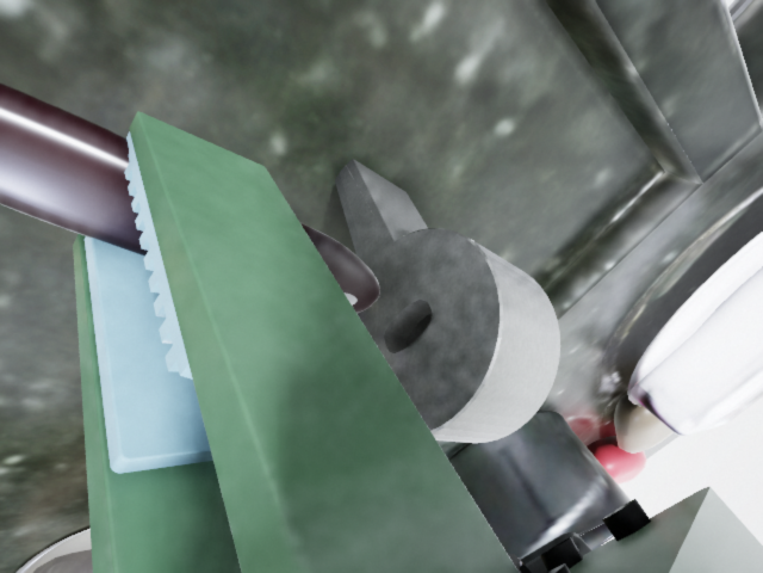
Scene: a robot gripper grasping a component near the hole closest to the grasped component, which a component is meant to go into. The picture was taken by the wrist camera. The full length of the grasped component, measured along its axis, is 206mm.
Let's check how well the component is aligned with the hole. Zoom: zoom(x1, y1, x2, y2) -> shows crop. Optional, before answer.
zoom(340, 230, 510, 400)
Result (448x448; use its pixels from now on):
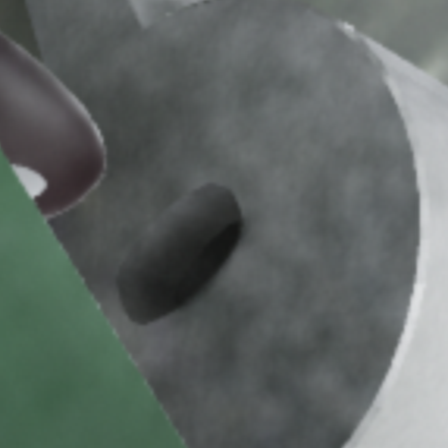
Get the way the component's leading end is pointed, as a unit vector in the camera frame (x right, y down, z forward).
[0.74, 0.32, 0.59]
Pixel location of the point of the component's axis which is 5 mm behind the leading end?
[44, 163]
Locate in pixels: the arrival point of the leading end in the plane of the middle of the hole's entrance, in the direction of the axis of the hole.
[218, 228]
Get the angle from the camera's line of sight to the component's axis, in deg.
54
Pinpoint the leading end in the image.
[85, 180]
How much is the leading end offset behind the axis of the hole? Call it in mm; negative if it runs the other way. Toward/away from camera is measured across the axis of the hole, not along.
-5
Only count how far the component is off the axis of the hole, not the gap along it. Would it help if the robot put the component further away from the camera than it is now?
Yes
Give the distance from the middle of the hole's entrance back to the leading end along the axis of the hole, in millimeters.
20
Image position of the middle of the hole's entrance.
[177, 253]
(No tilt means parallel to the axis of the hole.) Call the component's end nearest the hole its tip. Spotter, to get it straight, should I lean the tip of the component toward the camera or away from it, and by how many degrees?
Away from the camera, 5°
